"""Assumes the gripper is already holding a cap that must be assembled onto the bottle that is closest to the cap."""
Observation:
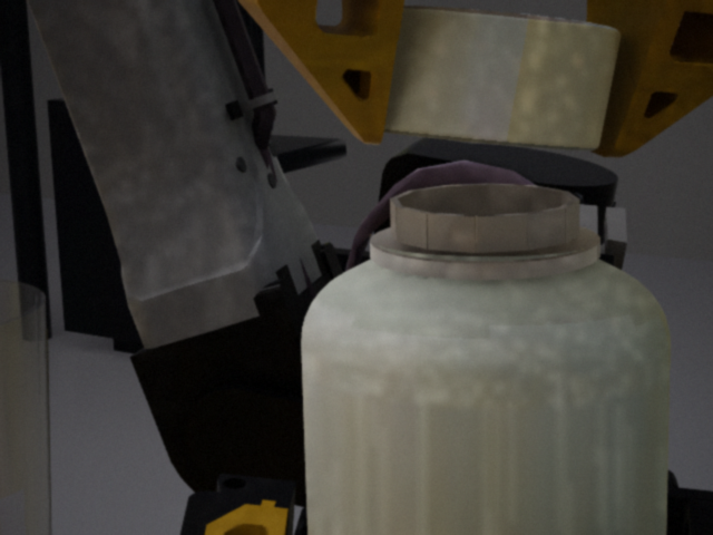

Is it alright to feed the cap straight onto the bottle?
Not yet. Tilt the cap's back end 7° left and 7° towards the camera, pivoting on its lower end. Then guide it straight on.
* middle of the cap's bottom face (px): (482, 141)
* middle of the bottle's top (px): (482, 198)
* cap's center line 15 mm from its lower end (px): (491, 62)
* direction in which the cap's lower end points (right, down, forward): [-0.11, 0.99, 0.12]
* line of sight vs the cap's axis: 89°
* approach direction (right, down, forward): [0.03, 0.97, 0.22]
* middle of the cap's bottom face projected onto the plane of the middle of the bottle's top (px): (482, 198)
